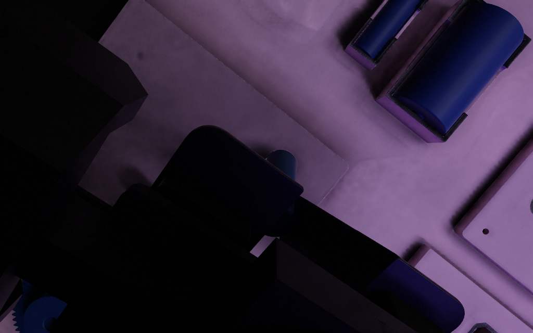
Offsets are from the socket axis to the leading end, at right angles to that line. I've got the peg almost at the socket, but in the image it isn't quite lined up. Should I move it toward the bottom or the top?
bottom
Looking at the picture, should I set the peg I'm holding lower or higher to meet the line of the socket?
lower
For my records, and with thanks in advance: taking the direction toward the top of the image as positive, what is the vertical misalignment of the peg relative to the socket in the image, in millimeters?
+2 mm
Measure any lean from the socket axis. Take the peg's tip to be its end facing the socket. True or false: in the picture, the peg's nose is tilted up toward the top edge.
True
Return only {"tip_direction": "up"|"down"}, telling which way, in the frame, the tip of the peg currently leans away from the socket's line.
{"tip_direction": "up"}
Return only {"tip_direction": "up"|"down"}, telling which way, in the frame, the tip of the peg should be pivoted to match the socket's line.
{"tip_direction": "down"}
